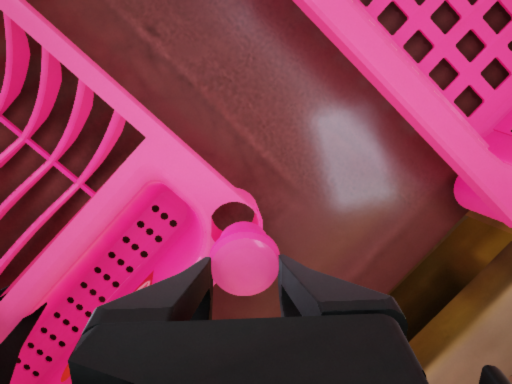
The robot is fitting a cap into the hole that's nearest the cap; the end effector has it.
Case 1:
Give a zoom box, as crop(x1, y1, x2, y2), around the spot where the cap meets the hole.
crop(180, 170, 310, 300)
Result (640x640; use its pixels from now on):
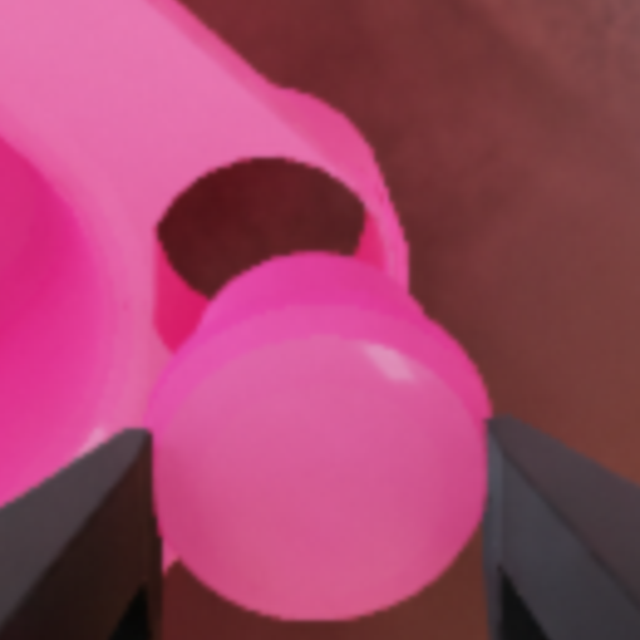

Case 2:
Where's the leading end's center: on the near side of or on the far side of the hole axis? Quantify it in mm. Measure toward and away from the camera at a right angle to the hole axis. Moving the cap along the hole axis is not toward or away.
far side, 4.5 mm

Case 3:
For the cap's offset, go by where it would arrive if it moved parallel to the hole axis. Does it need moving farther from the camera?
No.

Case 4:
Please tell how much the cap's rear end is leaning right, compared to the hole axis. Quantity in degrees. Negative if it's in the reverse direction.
-2

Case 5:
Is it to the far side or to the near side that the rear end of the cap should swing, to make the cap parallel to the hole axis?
near side

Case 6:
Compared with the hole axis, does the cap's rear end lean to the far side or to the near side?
far side
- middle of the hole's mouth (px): (265, 276)
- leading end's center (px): (312, 362)
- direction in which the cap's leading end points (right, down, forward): [-0.06, -0.38, 0.92]

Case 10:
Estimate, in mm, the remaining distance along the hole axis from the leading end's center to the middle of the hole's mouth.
Can't tell exactly when looking along the axis: probably 10 to 31 mm. A look from the side would help.
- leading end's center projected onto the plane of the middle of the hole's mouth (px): (306, 317)
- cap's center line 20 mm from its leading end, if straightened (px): (322, 434)
